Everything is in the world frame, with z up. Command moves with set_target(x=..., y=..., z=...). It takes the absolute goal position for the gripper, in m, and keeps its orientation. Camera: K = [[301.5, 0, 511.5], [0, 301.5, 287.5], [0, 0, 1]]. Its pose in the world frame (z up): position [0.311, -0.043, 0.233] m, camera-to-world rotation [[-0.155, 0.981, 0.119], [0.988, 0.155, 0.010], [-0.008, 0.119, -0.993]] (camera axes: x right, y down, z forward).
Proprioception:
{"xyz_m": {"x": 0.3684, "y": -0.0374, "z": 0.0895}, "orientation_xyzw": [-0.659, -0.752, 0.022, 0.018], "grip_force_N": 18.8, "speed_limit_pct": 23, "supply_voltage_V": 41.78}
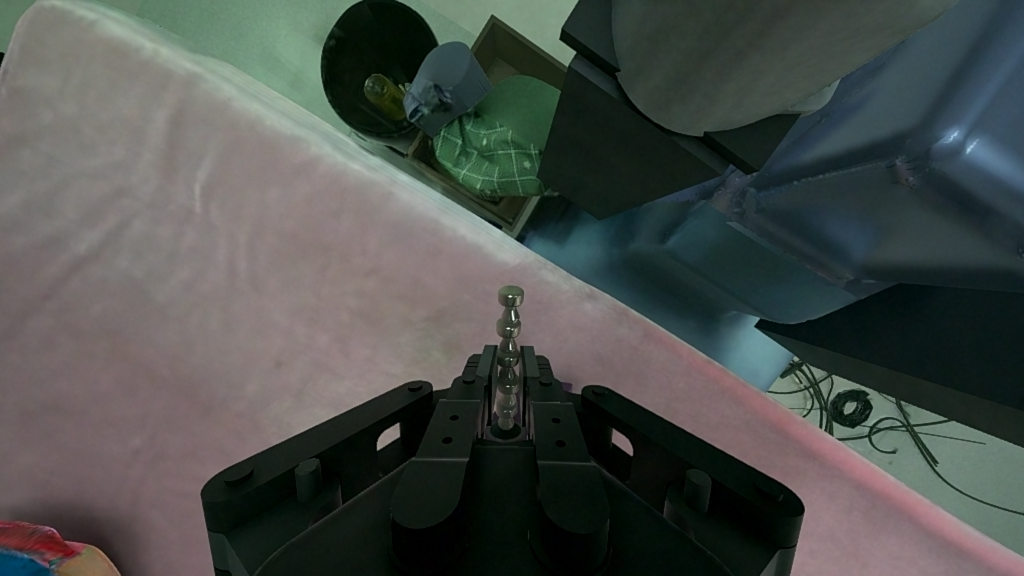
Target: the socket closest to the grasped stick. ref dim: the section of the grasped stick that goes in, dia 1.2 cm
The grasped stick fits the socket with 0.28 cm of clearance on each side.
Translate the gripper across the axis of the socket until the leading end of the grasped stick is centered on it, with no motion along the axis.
set_target(x=0.3684, y=-0.0376, z=0.0893)
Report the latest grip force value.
18.8 N
